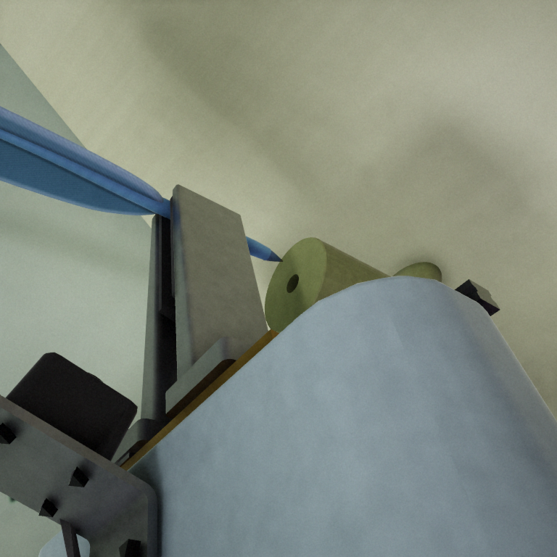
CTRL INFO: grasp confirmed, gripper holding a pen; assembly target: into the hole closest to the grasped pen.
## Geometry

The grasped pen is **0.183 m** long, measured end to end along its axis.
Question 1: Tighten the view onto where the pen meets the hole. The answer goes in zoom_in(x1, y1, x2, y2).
zoom_in(230, 220, 330, 320)
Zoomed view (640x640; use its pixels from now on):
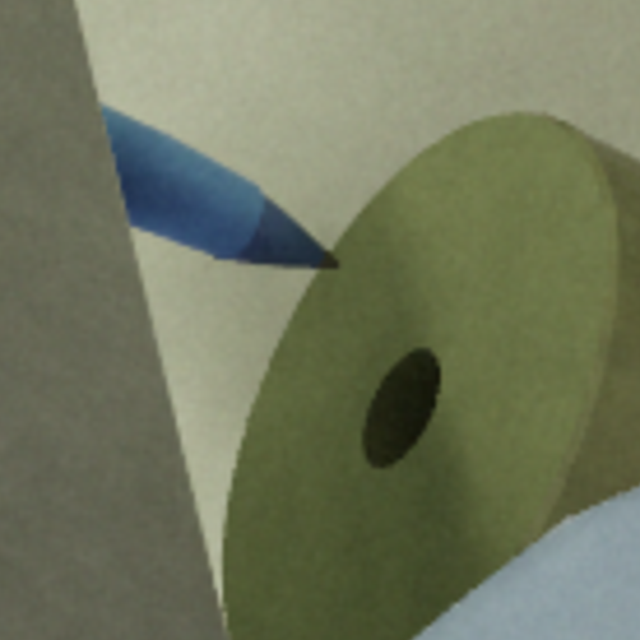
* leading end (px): x=338, y=266
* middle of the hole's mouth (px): x=401, y=408
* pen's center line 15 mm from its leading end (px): x=165, y=190
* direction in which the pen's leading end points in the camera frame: [0.79, 0.32, 0.53]
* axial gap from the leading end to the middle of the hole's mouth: 6.8 mm
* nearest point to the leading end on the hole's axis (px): x=321, y=372
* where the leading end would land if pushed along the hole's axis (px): x=416, y=303
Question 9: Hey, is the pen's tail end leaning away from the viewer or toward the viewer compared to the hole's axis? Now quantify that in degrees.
toward, 5°
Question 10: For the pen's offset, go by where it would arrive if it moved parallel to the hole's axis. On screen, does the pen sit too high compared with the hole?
Yes
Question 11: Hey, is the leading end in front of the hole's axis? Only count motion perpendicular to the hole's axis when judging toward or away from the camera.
no
